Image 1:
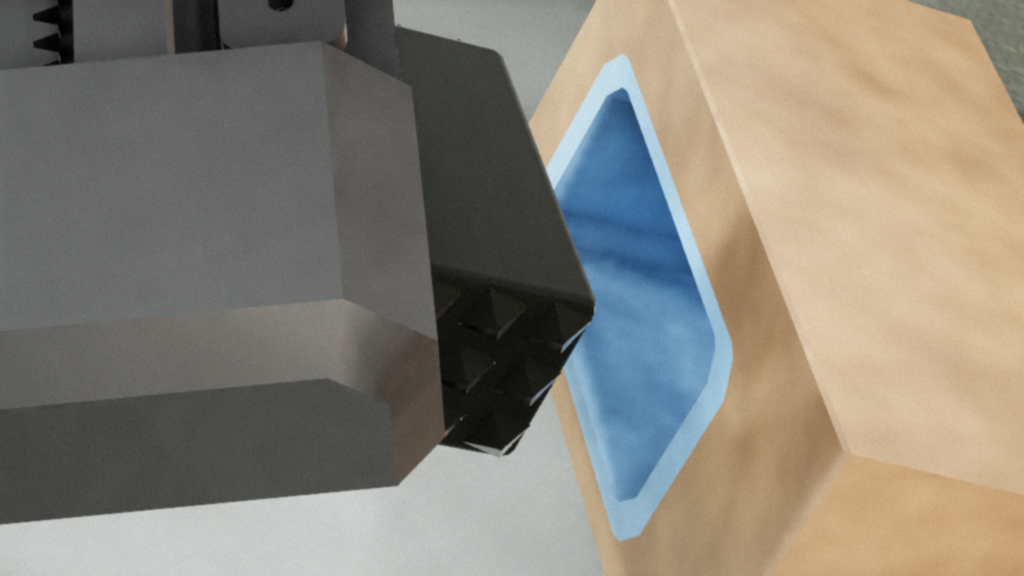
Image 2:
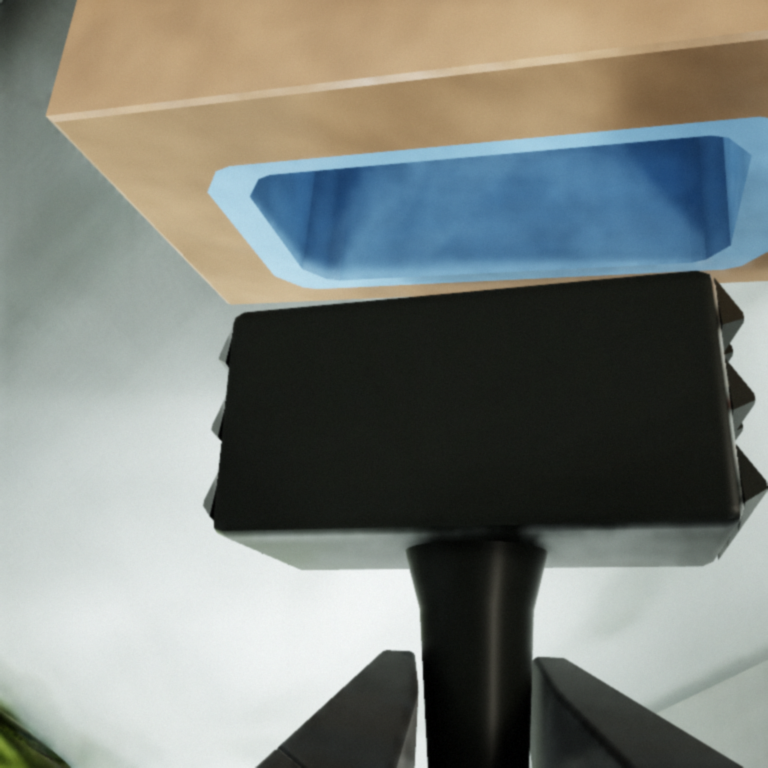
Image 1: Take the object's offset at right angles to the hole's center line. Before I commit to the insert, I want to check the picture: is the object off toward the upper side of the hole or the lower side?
It's off toward the upper side in the picture.
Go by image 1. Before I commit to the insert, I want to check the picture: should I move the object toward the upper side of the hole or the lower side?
Move it toward the lower side in the picture.
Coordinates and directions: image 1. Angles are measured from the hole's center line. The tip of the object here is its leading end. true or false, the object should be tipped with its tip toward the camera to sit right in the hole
true
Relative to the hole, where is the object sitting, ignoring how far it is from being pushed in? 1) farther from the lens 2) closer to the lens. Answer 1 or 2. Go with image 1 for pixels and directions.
1
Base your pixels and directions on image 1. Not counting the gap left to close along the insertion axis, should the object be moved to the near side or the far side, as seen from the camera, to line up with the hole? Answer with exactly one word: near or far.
near
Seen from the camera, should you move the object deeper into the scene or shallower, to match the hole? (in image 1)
Shallower
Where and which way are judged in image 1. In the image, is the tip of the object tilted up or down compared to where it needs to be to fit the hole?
up
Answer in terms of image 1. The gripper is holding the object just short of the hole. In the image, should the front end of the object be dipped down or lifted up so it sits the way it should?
down
